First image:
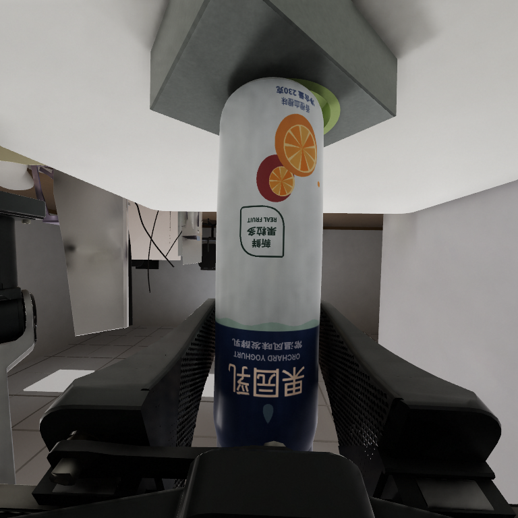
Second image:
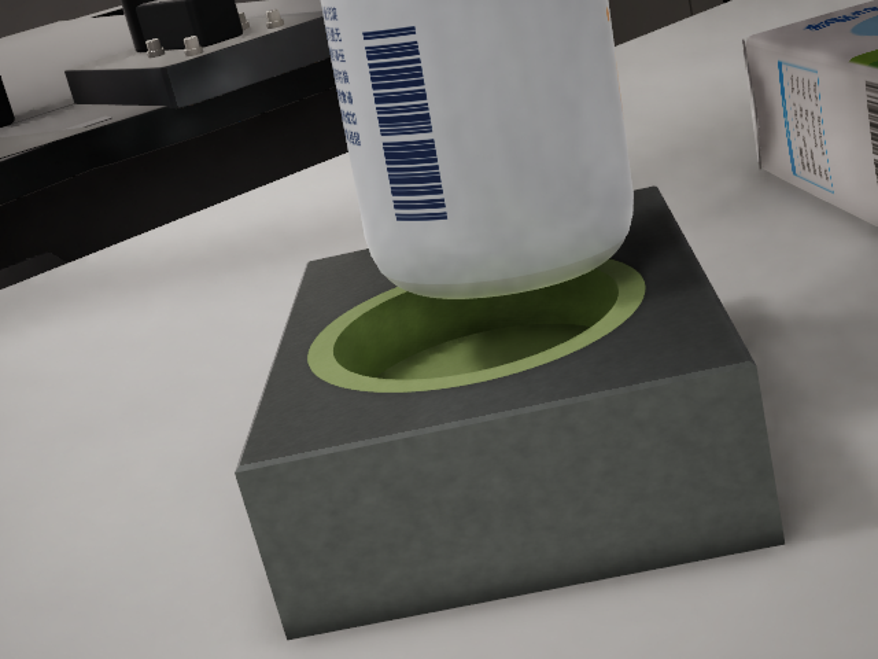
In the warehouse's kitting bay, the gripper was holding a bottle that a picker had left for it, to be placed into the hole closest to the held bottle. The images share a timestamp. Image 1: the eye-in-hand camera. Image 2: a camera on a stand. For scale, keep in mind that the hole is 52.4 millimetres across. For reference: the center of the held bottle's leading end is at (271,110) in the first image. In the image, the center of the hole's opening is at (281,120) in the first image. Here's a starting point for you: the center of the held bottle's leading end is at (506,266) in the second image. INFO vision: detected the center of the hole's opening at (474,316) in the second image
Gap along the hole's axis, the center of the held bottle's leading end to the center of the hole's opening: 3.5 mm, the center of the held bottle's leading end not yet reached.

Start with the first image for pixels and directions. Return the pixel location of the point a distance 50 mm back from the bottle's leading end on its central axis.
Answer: (269,209)
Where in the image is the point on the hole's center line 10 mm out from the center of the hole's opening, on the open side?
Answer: (281,138)
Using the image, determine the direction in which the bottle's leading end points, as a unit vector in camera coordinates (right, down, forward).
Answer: [0.02, -1.00, 0.07]
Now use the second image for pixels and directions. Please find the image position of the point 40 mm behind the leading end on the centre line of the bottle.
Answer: (472,53)
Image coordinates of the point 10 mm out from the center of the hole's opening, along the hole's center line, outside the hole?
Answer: (462,264)
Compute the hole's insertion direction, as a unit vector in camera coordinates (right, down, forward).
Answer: [0.23, 0.91, 0.34]
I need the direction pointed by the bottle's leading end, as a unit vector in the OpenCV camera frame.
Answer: [0.17, 0.94, 0.29]
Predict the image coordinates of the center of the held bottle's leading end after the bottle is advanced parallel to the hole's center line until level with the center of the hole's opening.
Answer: (510,284)
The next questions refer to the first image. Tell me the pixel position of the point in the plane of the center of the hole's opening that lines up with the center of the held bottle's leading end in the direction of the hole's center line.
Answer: (271,103)
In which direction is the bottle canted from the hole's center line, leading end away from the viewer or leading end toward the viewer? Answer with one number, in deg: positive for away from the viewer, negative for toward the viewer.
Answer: 5
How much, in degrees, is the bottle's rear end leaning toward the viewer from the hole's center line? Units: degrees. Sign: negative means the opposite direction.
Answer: 5
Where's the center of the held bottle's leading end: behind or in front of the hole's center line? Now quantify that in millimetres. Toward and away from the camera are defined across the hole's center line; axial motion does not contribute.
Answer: in front, 14.5 mm
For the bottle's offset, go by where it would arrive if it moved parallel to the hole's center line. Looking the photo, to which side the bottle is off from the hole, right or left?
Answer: Left
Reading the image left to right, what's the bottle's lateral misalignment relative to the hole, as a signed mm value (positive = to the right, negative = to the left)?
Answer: -5.5 mm
